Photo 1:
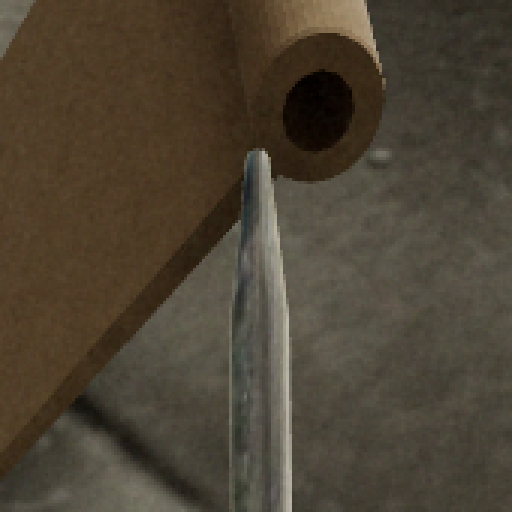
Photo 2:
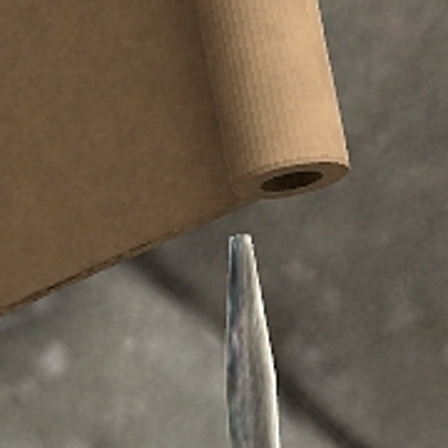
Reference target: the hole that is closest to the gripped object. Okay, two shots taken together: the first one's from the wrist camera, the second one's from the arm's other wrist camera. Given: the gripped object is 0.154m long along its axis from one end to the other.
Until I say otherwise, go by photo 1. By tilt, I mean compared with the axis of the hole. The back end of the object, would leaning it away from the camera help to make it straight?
No
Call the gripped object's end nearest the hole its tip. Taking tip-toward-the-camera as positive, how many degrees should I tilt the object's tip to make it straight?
-13 degrees
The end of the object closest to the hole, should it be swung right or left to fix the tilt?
It should be swung left.
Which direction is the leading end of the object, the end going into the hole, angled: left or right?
right
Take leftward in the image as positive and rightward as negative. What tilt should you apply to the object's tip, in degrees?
11°
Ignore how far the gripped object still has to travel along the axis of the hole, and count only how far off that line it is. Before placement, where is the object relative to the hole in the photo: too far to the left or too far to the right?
It's too far to the left.
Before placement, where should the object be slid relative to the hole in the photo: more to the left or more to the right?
It should be slid more to the right.
